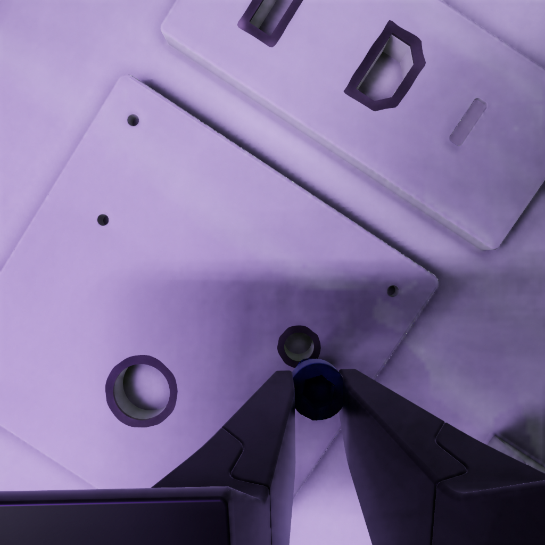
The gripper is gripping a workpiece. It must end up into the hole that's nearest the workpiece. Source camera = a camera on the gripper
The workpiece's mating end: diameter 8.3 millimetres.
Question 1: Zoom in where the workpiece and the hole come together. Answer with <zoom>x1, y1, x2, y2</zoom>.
<zoom>240, 290, 380, 430</zoom>
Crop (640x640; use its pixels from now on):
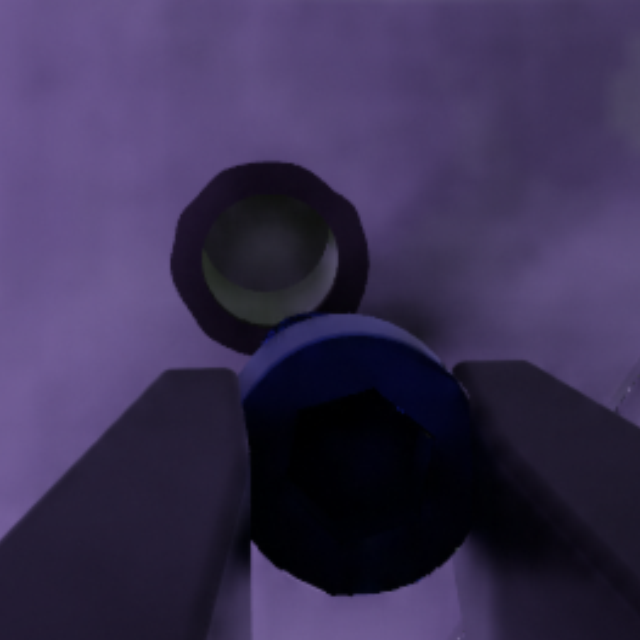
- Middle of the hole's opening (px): (270, 261)
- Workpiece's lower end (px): (314, 375)
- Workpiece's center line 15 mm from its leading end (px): (335, 417)
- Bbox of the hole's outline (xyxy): [202, 194, 338, 328]
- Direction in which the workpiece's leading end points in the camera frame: [0.01, 0.07, 1.00]
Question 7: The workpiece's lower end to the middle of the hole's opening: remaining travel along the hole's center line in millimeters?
Unclear when looking along the axis: probably 0 to 8 mm. A side view would settle it.
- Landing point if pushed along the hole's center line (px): (313, 368)
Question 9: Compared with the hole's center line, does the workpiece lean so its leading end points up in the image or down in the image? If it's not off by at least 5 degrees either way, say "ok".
Down
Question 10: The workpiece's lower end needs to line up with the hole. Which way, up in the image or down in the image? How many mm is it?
7.0 mm up
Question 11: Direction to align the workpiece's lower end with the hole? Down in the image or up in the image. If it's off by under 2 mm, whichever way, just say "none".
Up
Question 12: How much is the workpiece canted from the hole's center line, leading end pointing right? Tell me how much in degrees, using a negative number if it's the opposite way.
-1
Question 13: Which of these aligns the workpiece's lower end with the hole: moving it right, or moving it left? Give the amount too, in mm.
2.8 mm left
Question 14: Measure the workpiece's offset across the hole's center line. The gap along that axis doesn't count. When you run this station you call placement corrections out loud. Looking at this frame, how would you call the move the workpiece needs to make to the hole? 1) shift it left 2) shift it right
1
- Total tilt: 7 degrees
